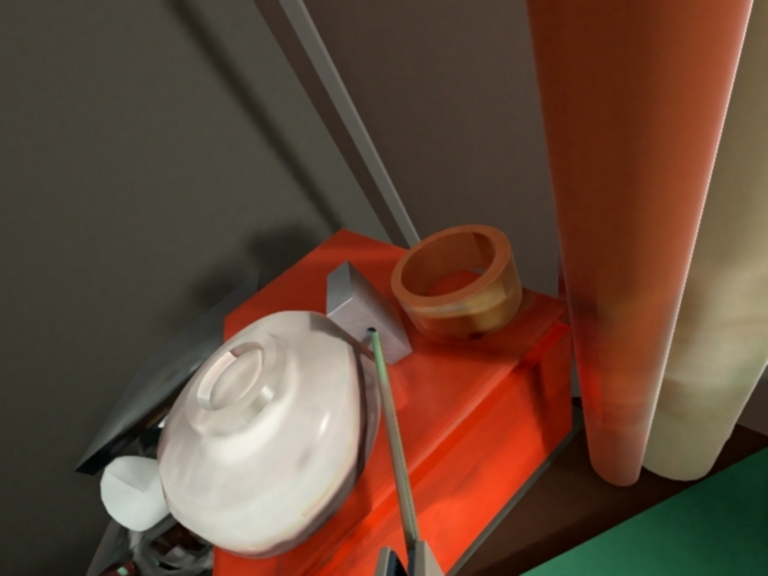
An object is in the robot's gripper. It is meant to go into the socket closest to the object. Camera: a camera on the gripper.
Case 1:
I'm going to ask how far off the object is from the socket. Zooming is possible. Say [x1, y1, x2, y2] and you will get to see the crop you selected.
[320, 290, 420, 390]
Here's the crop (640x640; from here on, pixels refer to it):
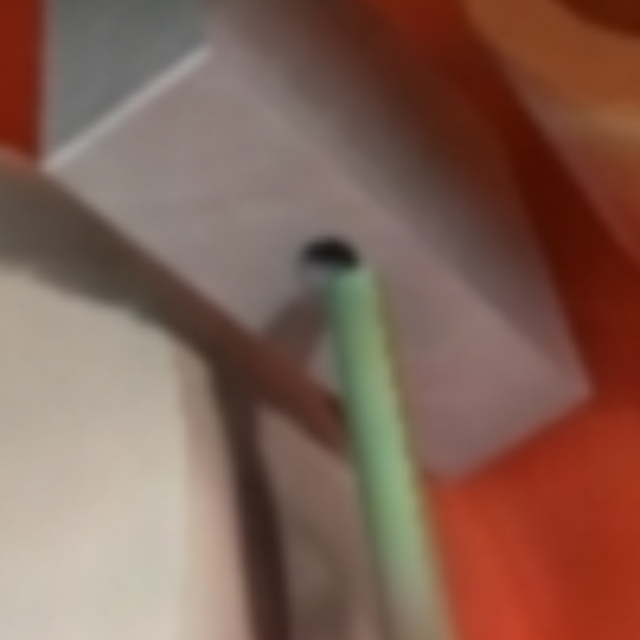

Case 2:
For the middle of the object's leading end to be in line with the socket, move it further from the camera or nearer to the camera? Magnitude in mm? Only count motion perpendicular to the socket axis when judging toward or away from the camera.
Further, 2.2 mm

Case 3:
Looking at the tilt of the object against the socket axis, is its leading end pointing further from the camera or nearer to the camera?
Nearer

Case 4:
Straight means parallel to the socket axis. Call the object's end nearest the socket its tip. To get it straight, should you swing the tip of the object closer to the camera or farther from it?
farther

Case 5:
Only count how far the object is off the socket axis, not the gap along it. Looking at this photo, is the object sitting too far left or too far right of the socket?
It's sitting too far right.

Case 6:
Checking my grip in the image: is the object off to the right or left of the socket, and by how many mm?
Right, 2.7 mm

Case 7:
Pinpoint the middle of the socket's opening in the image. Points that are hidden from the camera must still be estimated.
[325, 263]

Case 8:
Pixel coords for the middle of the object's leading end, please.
[354, 285]

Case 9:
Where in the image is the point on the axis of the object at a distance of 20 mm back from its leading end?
[384, 451]

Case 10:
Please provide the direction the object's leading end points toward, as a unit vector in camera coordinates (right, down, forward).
[-0.18, -0.72, 0.67]

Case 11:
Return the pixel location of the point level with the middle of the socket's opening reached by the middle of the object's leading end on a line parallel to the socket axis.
[346, 245]
